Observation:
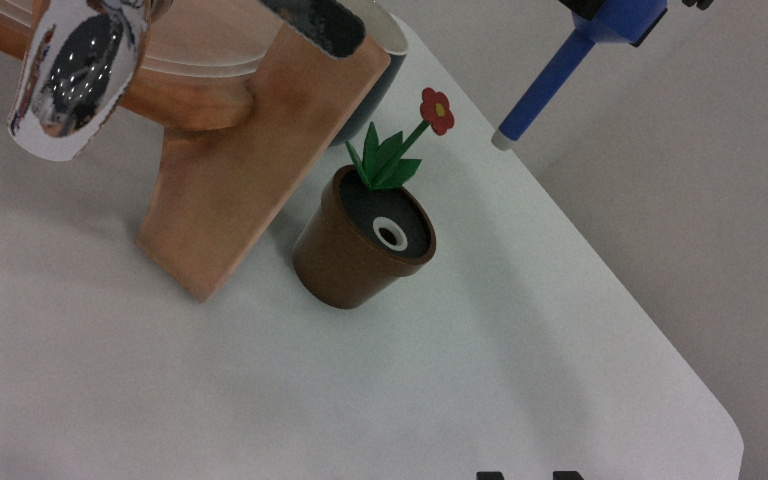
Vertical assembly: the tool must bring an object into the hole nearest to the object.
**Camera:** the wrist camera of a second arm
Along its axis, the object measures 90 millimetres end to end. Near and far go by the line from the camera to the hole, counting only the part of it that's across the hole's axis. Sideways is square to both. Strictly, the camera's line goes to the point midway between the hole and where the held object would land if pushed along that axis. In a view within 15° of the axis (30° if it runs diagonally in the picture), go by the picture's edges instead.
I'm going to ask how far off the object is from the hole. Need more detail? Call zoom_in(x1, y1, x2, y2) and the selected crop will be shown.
zoom_in(290, 20, 590, 320)
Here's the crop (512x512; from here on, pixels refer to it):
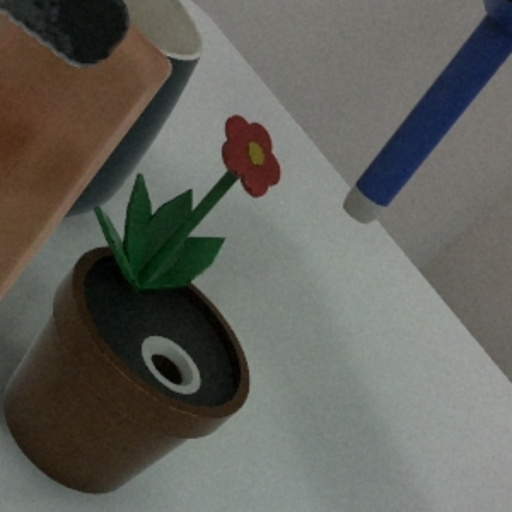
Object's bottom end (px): (355, 214)
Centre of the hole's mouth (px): (171, 364)
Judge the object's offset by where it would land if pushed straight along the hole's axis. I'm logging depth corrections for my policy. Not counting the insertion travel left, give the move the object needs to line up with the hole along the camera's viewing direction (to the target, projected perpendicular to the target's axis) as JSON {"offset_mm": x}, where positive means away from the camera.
{"offset_mm": -7.4}
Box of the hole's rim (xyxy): [151, 345, 191, 384]
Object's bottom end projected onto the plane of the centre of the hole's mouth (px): (196, 371)
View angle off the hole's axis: 58°
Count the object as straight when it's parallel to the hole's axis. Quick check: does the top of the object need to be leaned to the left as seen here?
No.
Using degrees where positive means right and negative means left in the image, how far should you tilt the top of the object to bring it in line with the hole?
7°
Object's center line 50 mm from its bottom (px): (482, 53)
